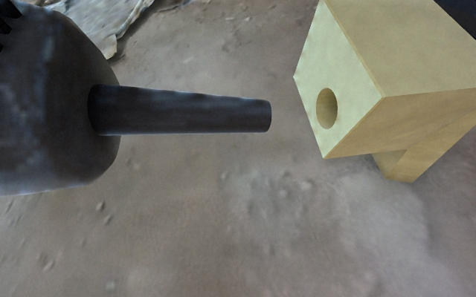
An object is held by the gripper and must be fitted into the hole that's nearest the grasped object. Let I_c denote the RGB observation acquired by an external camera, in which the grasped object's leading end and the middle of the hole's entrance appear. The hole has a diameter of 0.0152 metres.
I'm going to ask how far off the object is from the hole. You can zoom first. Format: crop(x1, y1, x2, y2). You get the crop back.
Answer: crop(160, 0, 400, 240)
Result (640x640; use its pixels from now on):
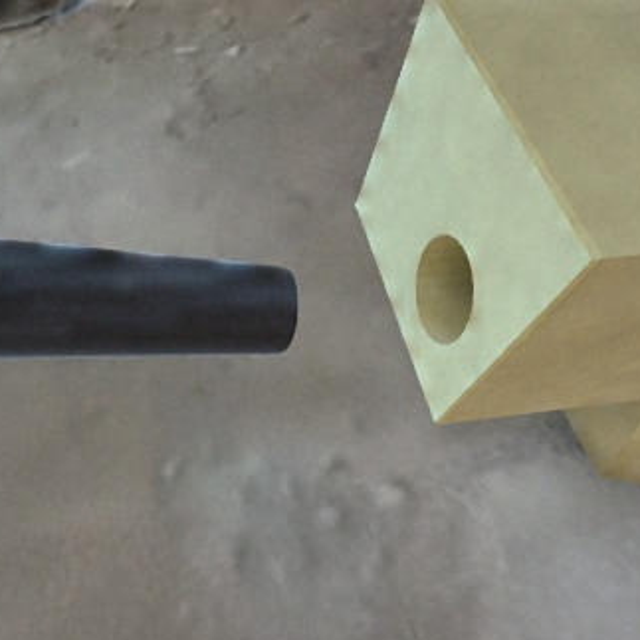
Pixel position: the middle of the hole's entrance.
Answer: (441, 290)
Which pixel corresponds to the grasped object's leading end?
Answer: (285, 311)
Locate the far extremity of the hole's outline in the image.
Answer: (415, 293)
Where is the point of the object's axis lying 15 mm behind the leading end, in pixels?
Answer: (175, 306)
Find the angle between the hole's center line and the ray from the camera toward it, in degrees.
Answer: 61
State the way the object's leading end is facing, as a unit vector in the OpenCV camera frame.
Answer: [0.98, 0.01, 0.18]
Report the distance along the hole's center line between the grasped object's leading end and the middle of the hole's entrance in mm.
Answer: 22.4 mm
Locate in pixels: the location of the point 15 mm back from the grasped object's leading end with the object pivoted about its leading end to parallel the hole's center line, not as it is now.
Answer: (175, 322)
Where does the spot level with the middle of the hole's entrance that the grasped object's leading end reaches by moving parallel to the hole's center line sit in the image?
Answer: (443, 294)
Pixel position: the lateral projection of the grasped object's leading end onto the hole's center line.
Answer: (284, 307)
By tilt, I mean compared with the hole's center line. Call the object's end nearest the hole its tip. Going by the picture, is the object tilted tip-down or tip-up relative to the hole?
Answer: tip-down
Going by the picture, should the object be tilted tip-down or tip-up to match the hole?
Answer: tip-up
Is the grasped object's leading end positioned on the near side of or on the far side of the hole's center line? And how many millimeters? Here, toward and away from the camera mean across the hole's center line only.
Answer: 0.5 mm to the near side
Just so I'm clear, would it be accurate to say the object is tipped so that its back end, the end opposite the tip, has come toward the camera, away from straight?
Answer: Yes
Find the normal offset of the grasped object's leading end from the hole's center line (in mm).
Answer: 0.8
